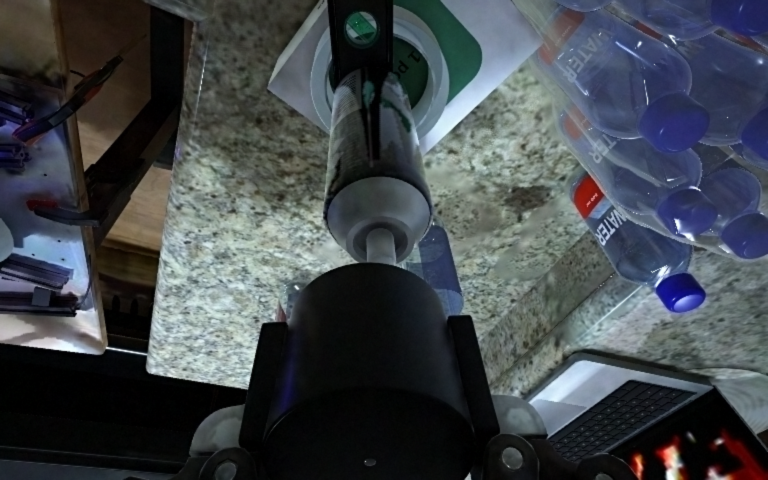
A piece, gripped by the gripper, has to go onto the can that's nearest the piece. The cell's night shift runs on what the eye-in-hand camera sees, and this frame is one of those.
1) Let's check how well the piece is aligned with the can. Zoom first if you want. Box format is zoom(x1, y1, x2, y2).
zoom(230, 120, 590, 480)
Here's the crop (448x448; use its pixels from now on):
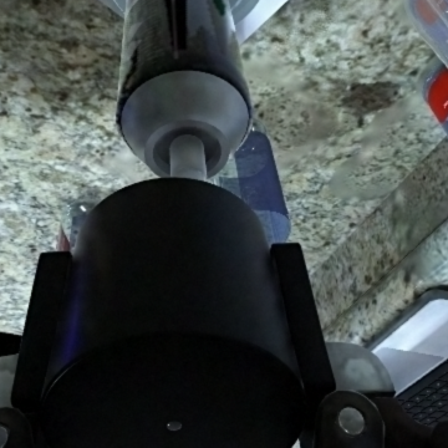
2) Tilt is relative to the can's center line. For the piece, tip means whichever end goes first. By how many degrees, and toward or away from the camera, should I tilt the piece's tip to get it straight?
11 degrees, toward the camera.
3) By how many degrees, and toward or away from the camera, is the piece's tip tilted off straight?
11 degrees, away from the camera.
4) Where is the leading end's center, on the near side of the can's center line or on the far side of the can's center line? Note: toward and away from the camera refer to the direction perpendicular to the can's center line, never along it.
near side
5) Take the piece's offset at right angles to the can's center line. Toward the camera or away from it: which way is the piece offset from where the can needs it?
Toward
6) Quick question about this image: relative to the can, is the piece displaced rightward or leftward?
It's displaced leftward.
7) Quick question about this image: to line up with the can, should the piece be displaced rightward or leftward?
It should be displaced rightward.
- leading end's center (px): x=172, y=256
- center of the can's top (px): x=189, y=181
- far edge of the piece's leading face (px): x=176, y=324
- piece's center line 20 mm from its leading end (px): x=173, y=314
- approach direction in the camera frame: [-0.05, -0.66, 0.75]
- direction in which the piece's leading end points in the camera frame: [-0.04, -0.50, 0.86]
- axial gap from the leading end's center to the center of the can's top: 36 mm
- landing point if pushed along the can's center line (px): x=169, y=164
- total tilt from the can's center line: 11°
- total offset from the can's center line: 10 mm
